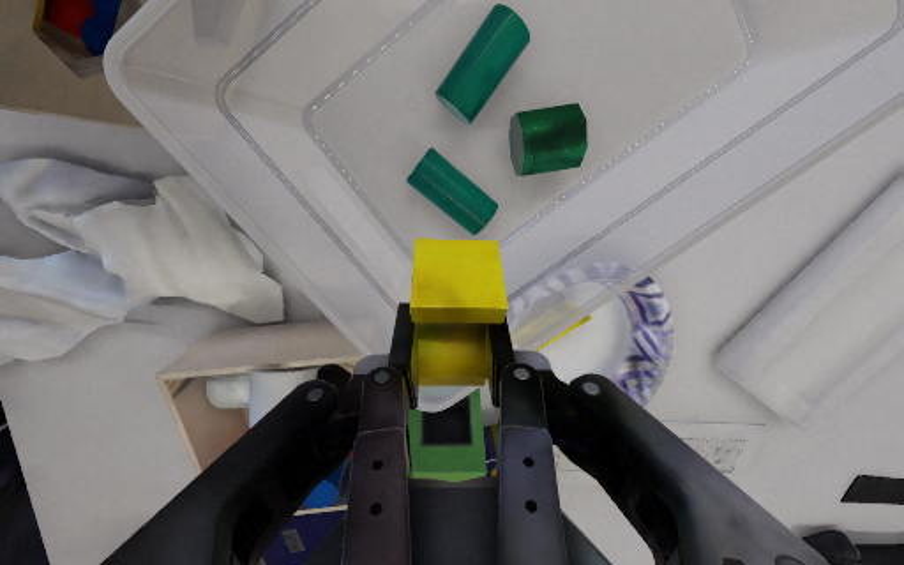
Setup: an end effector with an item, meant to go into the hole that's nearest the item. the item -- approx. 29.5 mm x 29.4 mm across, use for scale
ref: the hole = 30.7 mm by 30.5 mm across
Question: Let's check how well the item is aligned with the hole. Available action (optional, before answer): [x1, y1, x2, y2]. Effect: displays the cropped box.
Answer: [330, 200, 650, 520]
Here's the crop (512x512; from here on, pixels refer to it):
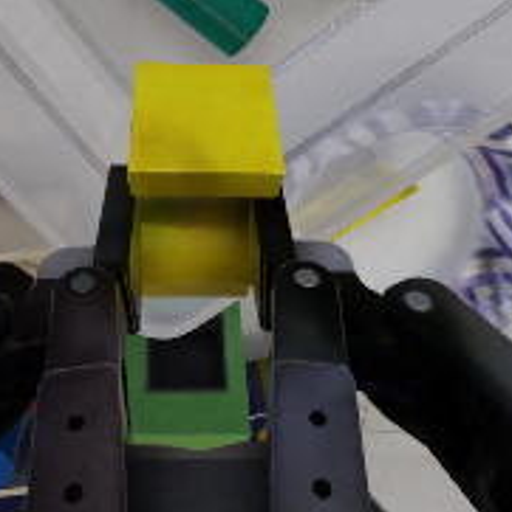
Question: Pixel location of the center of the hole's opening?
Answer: [186, 350]
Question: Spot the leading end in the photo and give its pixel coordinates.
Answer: [192, 248]
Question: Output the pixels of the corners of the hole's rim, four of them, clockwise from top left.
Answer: [150, 314], [221, 314], [226, 388], [148, 389]
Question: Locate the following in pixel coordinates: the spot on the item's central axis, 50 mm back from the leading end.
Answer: [202, 138]
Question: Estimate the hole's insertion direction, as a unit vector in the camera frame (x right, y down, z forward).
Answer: [-0.06, 0.68, 0.73]
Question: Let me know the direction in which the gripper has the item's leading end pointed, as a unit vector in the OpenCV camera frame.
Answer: [-0.05, 0.63, 0.77]
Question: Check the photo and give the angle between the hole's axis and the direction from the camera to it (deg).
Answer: 21°
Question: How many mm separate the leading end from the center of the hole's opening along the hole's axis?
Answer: Can't tell exactly at this size: probably 78 to 103 mm. A closer look would settle it.
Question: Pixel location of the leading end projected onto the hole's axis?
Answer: [201, 230]
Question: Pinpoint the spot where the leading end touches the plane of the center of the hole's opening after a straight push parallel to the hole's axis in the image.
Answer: [180, 365]
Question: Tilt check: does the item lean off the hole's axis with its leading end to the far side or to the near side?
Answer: Far side
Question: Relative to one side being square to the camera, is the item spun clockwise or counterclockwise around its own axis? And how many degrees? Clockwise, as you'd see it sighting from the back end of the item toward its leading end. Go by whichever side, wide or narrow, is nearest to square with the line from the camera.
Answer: Counterclockwise, 6°
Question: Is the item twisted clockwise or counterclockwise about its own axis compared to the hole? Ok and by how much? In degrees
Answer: 0°
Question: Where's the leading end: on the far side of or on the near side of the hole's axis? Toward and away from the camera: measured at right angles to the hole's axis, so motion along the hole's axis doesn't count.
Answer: Near side
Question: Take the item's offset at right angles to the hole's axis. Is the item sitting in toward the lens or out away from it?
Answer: in
